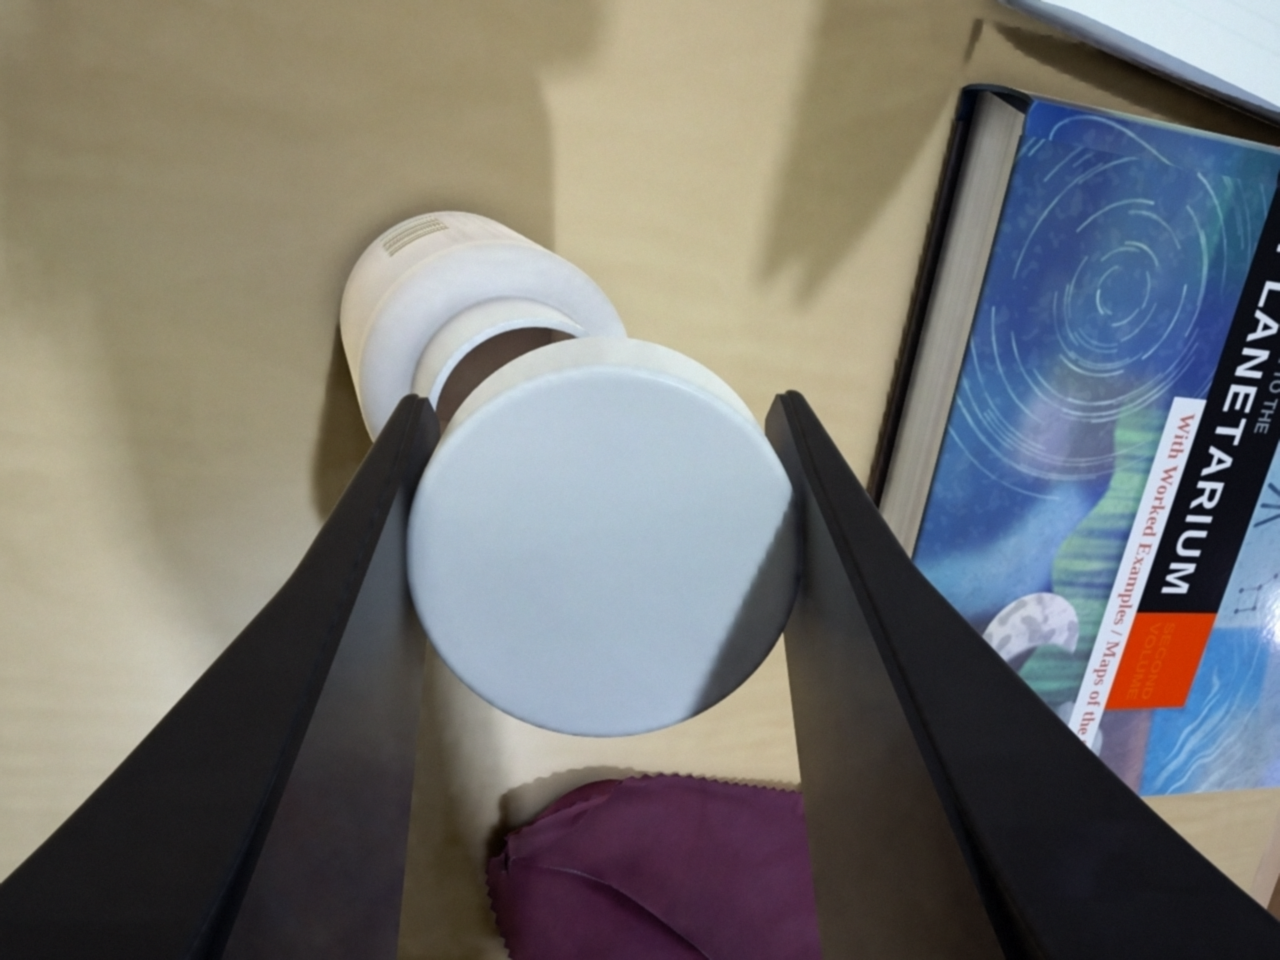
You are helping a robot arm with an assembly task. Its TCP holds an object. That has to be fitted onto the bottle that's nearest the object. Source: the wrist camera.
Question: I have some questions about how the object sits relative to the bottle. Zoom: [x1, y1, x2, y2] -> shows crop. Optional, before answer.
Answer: [300, 250, 860, 810]
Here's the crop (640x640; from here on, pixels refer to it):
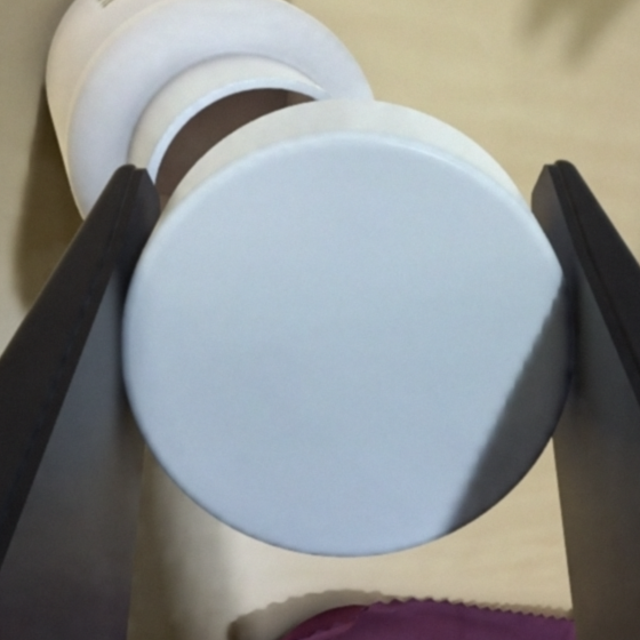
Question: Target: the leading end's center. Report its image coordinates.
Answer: (347, 297)
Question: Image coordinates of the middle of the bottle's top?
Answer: (265, 198)
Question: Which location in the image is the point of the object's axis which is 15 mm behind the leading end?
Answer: (349, 345)
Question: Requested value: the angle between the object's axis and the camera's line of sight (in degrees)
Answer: 18.3 degrees
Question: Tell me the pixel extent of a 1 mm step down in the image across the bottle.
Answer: 6.8
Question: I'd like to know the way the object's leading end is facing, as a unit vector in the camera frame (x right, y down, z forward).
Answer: [-0.04, -0.29, 0.96]
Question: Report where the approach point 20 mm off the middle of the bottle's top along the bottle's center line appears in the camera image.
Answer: (300, 242)
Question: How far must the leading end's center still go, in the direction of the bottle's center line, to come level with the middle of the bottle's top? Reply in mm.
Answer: 39.7 mm
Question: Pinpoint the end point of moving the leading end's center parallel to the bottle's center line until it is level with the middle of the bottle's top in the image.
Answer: (268, 198)
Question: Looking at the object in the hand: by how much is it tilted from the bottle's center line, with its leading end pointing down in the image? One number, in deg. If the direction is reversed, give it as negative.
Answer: +3.4
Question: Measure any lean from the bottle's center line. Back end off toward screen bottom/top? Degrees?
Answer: Toward screen top, 3.4°
